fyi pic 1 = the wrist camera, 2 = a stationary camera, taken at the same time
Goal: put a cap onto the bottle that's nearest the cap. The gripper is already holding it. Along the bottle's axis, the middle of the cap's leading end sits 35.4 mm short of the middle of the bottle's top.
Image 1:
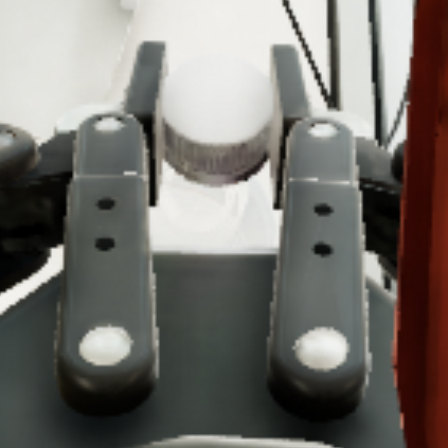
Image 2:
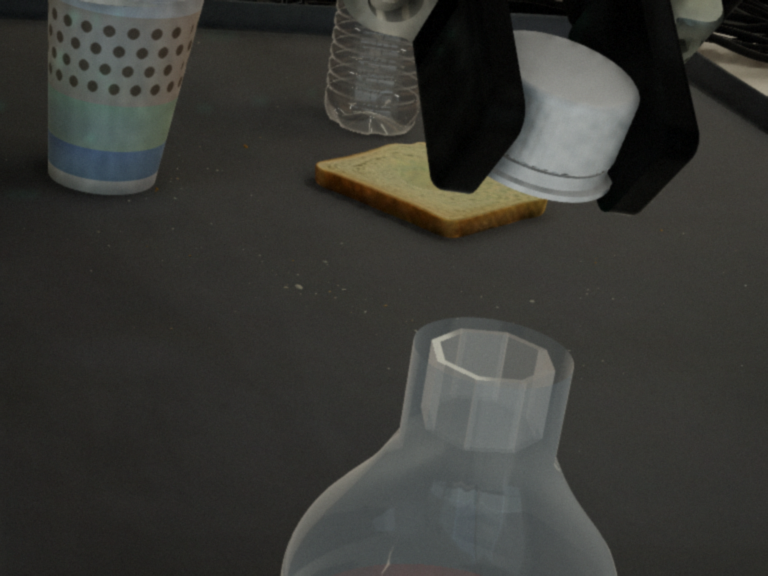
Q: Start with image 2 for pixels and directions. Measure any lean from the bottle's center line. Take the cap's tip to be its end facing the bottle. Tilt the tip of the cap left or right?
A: Right

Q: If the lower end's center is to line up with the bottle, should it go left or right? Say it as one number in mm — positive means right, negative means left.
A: 0

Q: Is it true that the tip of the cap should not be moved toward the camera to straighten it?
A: No

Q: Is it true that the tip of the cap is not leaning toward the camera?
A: Yes
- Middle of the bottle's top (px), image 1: [200, 184]
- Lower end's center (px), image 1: [216, 138]
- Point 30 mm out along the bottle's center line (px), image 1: [213, 147]
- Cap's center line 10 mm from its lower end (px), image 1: [217, 113]
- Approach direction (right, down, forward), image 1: [-0.17, 0.33, 0.93]
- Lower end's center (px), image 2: [529, 157]
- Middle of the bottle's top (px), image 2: [493, 355]
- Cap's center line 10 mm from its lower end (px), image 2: [550, 103]
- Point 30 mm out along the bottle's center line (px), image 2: [522, 188]
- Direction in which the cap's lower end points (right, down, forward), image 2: [-0.29, 0.80, 0.52]
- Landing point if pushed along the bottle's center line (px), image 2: [493, 355]
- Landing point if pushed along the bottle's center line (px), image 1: [200, 184]
